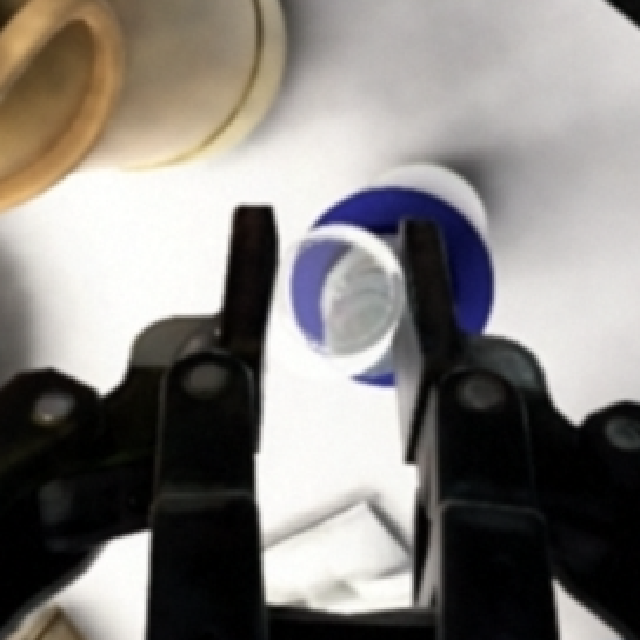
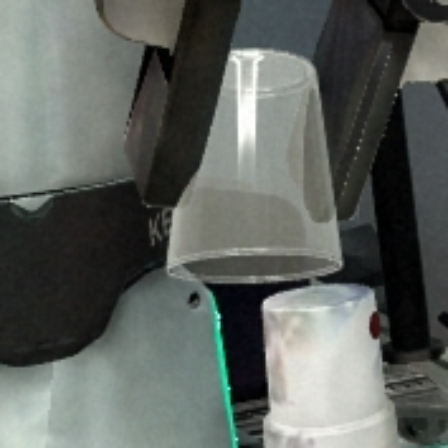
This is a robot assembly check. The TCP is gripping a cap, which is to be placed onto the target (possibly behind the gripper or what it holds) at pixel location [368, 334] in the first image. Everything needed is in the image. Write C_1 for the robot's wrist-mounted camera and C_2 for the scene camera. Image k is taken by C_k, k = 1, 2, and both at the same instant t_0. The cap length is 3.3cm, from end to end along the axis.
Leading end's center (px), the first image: [326, 307]
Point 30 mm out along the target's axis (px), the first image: [350, 374]
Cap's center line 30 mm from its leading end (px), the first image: [337, 291]
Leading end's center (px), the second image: [255, 269]
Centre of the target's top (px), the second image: [318, 295]
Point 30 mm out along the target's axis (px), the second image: [301, 102]
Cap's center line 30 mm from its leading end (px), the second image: [253, 87]
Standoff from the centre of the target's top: 4.6 mm
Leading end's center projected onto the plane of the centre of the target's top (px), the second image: [258, 299]
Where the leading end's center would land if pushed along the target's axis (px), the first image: [330, 302]
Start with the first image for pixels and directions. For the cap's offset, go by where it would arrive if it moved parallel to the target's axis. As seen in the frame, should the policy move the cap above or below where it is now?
Below
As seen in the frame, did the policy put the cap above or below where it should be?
Above
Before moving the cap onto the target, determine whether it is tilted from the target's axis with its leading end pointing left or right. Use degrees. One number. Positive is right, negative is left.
-11
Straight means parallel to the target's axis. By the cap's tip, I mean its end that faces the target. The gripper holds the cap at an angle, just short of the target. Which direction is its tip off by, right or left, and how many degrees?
Left, 11 degrees
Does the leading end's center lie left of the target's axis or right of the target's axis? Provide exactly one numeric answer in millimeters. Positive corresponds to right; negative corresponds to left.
-7.5
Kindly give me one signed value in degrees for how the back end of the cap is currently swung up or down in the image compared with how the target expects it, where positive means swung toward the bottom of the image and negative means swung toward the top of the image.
-16°
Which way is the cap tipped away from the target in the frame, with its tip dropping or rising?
dropping
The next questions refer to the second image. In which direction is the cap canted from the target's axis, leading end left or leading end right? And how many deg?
Left, 4°
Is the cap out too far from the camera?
Yes
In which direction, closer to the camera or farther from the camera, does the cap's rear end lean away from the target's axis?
Farther
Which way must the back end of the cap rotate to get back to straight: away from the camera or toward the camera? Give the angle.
Toward the camera, 19°
